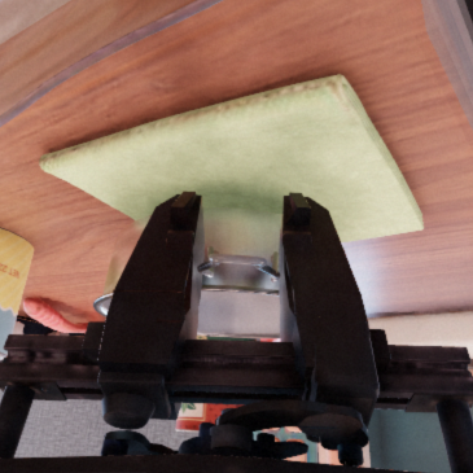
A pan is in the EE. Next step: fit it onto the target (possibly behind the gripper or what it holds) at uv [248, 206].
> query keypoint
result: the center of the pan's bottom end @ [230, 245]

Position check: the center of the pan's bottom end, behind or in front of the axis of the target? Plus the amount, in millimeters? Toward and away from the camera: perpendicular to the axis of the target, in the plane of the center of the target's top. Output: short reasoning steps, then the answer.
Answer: Leading end at [230, 245], target at [248, 206]
Gap along the axis ≈ 6.6 mm
Pushed straight on, it lands at [231, 230]
Its miss has a component of 24.9 px away from the viewer
Scale that way ≈ 0.99 px/mm
Offset = 24.9 / 0.99 = 25.2 mm
Answer: behind, 25.2 mm
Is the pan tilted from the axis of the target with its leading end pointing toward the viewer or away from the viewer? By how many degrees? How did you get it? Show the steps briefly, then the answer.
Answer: If it were straight, the pan would be seen about 70° from end-on
It's seen about 72° from end-on
Its back end leans 72 - 70 = 2° away from the viewer, so its leading end points toward the viewer
Answer: toward, 2°
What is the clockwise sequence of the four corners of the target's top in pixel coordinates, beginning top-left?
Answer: [35, 171], [347, 89], [428, 235], [200, 262]
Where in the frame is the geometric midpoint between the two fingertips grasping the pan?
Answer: [242, 221]
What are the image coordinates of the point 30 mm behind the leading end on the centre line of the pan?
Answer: [226, 321]
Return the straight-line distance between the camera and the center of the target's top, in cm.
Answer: 18.3 cm
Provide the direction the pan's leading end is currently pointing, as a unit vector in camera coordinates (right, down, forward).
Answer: [0.05, -0.89, 0.44]
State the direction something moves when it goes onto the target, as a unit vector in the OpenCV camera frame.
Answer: [0.06, -0.88, 0.47]
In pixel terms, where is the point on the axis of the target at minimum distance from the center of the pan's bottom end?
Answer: [247, 223]
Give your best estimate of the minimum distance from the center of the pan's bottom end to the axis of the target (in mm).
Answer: 25.9 mm
